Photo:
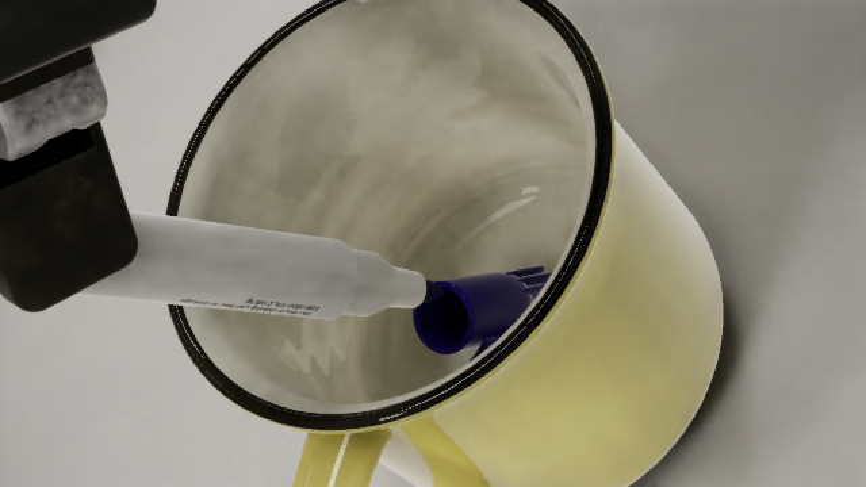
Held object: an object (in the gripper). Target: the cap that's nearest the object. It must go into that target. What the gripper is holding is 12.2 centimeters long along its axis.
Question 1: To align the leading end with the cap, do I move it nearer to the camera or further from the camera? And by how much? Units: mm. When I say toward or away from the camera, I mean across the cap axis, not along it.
further, 10.6 mm
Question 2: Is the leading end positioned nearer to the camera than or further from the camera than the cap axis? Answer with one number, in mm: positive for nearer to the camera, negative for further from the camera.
10.6
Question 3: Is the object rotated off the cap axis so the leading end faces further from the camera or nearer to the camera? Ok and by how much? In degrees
nearer, 9.4°
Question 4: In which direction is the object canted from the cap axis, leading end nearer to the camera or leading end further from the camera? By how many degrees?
nearer, 9.4°
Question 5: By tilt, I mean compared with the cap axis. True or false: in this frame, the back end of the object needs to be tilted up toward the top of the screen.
False
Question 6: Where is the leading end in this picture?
(441,293)
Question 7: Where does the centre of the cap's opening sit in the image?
(442,318)
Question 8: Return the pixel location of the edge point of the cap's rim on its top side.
(435,287)
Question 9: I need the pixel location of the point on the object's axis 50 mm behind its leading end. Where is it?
(238,268)
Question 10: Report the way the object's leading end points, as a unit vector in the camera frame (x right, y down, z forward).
[0.72, 0.11, 0.68]
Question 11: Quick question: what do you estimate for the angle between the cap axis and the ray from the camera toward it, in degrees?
35.6°
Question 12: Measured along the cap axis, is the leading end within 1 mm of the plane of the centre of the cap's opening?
no
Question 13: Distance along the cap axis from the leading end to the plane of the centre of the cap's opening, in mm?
13.3 mm
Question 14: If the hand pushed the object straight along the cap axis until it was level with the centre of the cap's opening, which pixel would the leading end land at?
(478,285)
